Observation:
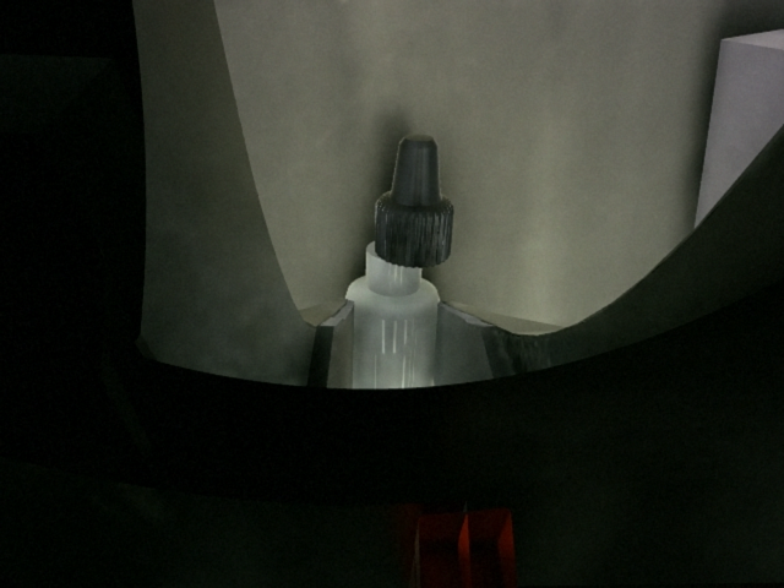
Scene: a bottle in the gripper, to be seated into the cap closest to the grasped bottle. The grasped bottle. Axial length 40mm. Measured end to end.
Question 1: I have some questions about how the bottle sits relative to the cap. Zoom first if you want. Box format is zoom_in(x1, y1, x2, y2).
zoom_in(310, 180, 540, 410)
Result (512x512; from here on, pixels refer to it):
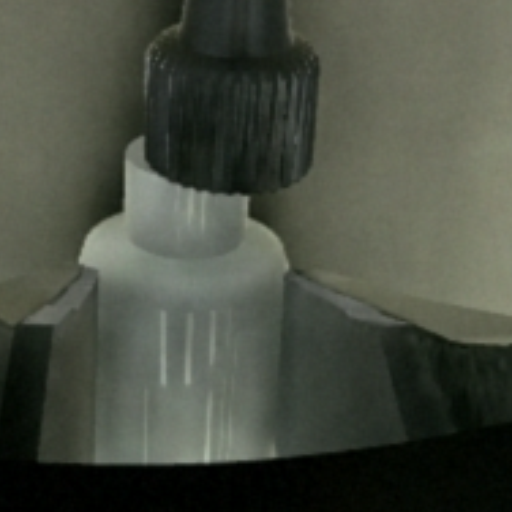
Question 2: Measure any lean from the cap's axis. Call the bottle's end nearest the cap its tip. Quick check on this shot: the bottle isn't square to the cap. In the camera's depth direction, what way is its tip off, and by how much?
Away from the camera, 2°
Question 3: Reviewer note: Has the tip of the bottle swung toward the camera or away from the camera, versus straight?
The tip has swung 2° away from the camera.
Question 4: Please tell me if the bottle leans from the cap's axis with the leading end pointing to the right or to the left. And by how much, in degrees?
0°
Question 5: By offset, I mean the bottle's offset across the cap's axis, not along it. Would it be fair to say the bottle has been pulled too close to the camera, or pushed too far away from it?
pushed
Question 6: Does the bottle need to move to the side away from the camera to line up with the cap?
No
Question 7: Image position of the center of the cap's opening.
(227, 161)
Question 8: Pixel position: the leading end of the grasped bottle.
(188, 153)
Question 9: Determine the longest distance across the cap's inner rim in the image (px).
138
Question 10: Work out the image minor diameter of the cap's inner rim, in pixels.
59
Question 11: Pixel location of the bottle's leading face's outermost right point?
(251, 157)
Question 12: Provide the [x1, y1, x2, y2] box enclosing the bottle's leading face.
[125, 129, 251, 180]
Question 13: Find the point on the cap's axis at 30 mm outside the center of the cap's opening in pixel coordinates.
(211, 418)
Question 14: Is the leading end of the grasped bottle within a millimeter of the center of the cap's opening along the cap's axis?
Yes
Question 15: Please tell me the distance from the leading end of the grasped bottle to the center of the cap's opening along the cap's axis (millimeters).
0.3
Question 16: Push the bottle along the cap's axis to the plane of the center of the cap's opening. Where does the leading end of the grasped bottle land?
(188, 151)
